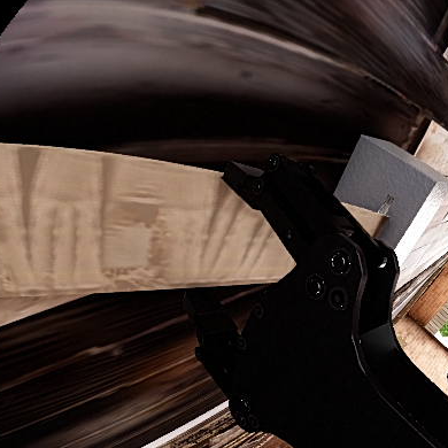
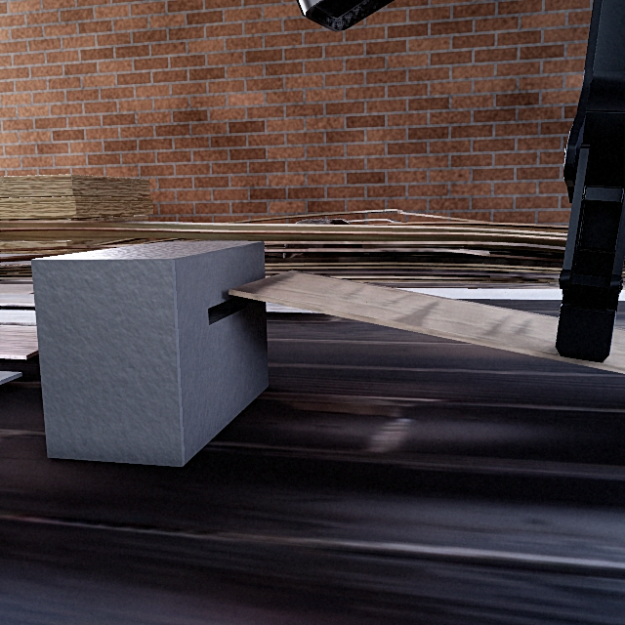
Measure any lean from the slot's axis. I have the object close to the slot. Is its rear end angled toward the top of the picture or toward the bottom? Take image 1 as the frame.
Top

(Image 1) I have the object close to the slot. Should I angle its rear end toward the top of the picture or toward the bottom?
Bottom

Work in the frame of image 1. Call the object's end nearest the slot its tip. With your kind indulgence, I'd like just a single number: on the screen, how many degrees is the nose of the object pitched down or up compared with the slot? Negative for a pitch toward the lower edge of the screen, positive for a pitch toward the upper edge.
-13.0°

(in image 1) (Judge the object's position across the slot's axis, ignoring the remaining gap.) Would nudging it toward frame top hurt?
No

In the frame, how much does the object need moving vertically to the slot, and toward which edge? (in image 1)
15 mm, toward the top edge

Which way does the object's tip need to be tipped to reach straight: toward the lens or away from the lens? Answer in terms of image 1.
Toward the lens, by 4.4°.

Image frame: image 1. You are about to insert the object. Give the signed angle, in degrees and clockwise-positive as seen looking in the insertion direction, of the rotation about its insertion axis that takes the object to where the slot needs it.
+3.0°

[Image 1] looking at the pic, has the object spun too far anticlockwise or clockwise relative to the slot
anticlockwise

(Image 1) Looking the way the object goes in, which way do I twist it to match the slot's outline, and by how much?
Clockwise, 3.0°
